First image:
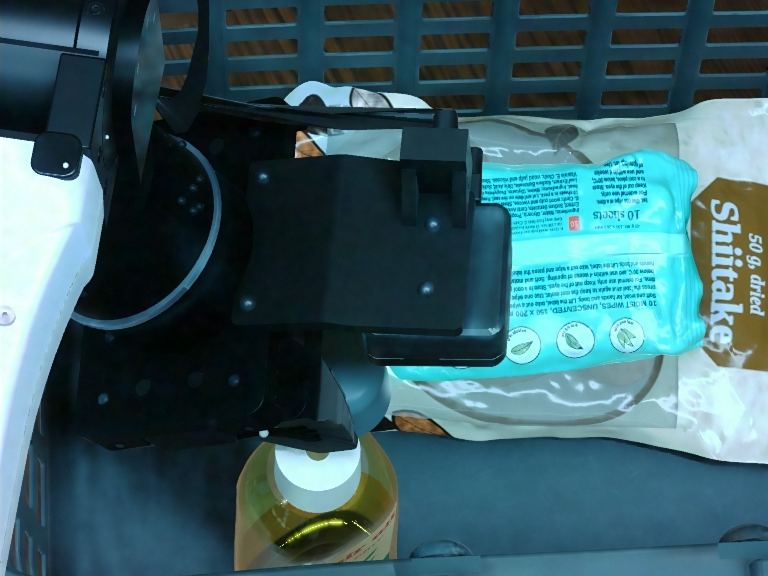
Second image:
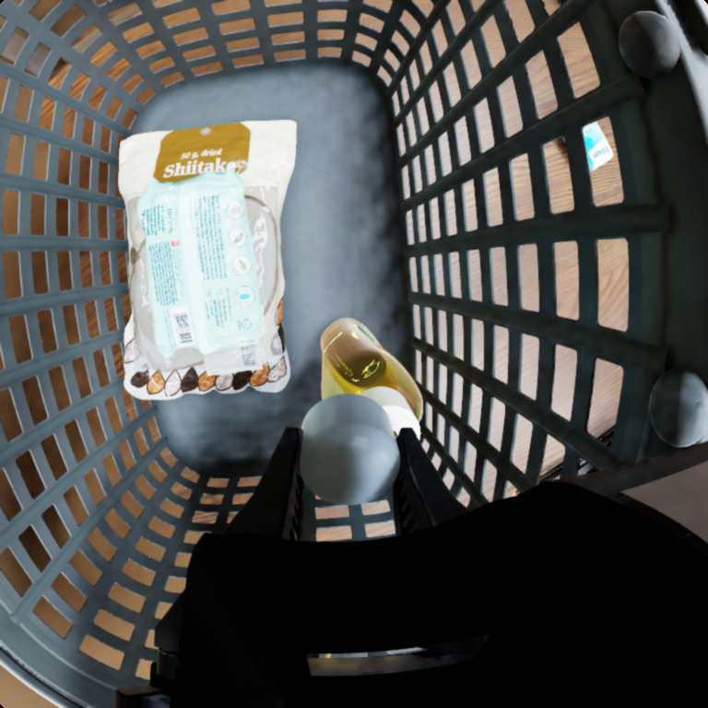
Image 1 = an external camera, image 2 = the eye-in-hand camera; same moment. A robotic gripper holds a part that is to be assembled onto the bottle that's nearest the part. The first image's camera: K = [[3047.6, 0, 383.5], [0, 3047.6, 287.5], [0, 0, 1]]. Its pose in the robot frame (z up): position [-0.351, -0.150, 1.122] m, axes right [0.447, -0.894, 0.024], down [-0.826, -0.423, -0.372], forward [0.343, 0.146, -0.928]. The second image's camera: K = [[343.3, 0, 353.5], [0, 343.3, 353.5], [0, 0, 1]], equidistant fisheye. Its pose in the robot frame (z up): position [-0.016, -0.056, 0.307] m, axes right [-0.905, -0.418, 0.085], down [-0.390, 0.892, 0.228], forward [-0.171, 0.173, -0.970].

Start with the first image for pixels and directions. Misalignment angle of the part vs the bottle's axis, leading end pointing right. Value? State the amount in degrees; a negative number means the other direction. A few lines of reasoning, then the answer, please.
Leading end at (339, 392)
20 mm back along its center line: (332, 370)
If it were straight, that would be at (340, 371)
The difference has a component of 7.4 px left
At about 3.14 px/mm, that's 7.4 / 3.14 = 2.4 mm
Its rear end leans asin(2.4 / 20) = 7° that way, so its leading end points right
Answer: +7

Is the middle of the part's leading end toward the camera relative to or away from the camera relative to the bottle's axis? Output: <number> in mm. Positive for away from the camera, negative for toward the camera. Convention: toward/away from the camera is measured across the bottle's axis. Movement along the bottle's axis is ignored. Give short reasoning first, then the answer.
The first image: leading end at (339, 392), bottle at (317, 448)
The second image: leading end at (346, 433), bottle at (387, 438)
Let g be the gap along the axis, d the offset away from the first image's camera, and s the offset to the right in the first image
s ≈ 6.6 mm
In the first image it looks 18.4 mm out along the axis: 0.32 g + 0.95 d - 0.01 s = 18.4
In the second image it looks -7.0 mm out along the axis: 0.49 g - 0.3 d - 0.82 s = -7.0
Solving: g = 7.2 mm, d = 17.0 mm
Answer: +17.0
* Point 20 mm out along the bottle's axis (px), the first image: (318, 428)
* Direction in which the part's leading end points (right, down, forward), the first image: [0.09, 0.38, 0.92]
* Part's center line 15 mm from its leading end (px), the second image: (349, 457)
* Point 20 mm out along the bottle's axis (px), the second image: (397, 463)
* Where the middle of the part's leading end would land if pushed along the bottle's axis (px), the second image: (345, 425)
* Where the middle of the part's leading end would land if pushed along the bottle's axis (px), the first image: (339, 399)
